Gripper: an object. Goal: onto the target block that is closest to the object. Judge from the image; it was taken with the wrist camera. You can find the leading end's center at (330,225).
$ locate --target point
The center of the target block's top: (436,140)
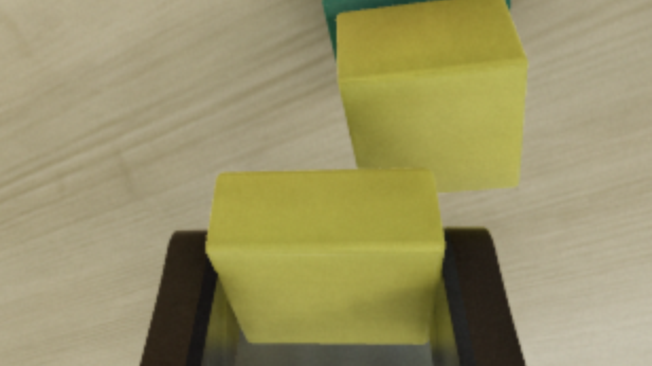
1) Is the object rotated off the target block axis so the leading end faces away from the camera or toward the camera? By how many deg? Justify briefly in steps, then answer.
If it were straight, the object would be seen about 60° from end-on
It's seen about 64° from end-on
Its back end leans 64 - 60 = 4° away from the camera, so its leading end points toward the camera
So: Toward, 4 degrees
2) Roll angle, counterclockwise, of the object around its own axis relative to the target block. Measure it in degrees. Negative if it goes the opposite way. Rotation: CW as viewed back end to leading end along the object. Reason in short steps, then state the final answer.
Across its leading end, its midline runs from (236,227) to (426,224)
Matched to the target block, that would run from (238,231) to (426,219)
So it's rolled about 6° clockwise
So: -6
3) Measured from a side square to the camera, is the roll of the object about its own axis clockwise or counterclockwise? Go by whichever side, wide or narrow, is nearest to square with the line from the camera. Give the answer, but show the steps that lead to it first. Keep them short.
Across its leading end, its midline runs from (236,227) to (426,224)
Square to the camera, that would run from (235,224) to (426,227)
So it's rolled about 3° counterclockwise
So: Counterclockwise
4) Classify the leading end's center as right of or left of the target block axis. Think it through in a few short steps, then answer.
Leading end at (330,225), target block at (436,140)
Gap along the axis ≈ 14.7 mm
Pushed straight on, it lands at (329,143)
Its miss has a component of 107.2 px left
Scale that way ≈ 6.11 px/mm
Offset = 107.2 / 6.11 = 17.5 mm
So: Left
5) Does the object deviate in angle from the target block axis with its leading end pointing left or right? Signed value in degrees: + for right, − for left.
0
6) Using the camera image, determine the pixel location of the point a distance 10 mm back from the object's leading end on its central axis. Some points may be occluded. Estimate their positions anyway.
(330,297)
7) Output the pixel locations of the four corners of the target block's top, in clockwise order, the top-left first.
(336,82), (531,61), (521,189), (363,202)
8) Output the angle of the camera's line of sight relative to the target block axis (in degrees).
53 degrees
